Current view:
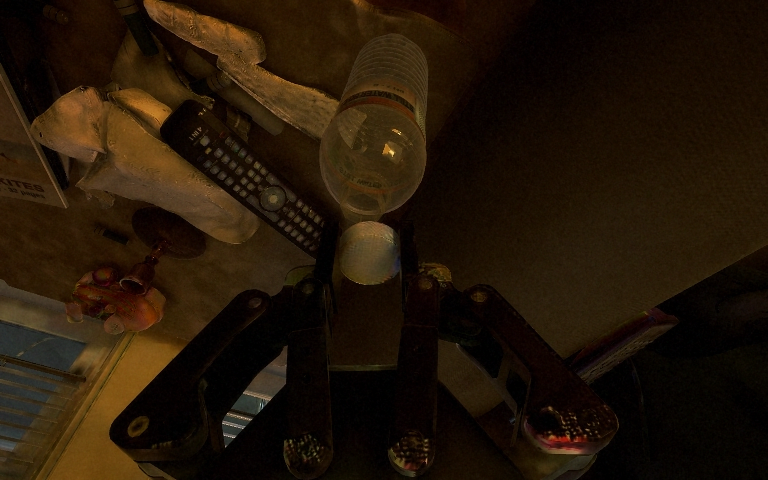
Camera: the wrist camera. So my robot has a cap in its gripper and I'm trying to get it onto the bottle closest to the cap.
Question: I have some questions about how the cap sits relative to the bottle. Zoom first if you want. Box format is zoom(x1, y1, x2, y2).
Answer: zoom(310, 140, 450, 280)
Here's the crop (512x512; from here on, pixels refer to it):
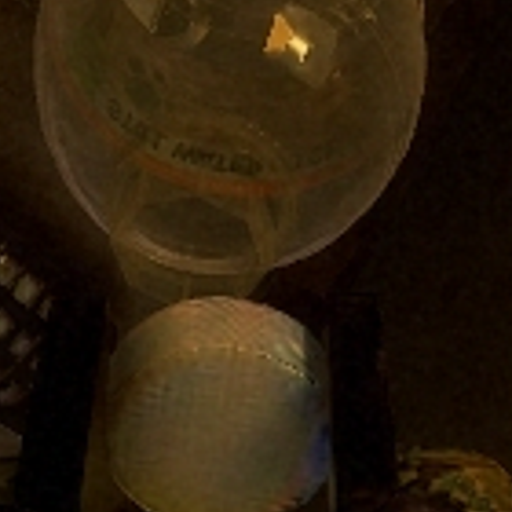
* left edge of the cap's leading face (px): [104, 376]
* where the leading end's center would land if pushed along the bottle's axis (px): [251, 220]
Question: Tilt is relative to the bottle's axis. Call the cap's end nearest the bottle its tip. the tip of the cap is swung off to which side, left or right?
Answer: left
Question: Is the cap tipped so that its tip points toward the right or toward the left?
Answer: Its tip points toward the left.
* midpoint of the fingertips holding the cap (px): [221, 353]
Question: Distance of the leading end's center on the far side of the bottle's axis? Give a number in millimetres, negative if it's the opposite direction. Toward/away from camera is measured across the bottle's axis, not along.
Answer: -8.1
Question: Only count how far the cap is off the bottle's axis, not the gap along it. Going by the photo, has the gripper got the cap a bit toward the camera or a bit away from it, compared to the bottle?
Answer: A bit toward the camera, 8.1 mm.
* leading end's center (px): [220, 393]
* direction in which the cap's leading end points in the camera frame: [-0.01, -0.59, 0.81]
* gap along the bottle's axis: 34.3 mm
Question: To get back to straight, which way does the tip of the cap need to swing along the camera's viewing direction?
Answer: Toward the camera
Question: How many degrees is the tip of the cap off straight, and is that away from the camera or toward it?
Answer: 9.4°, away from the camera
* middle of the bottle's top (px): [189, 252]
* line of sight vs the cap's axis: 37.2°
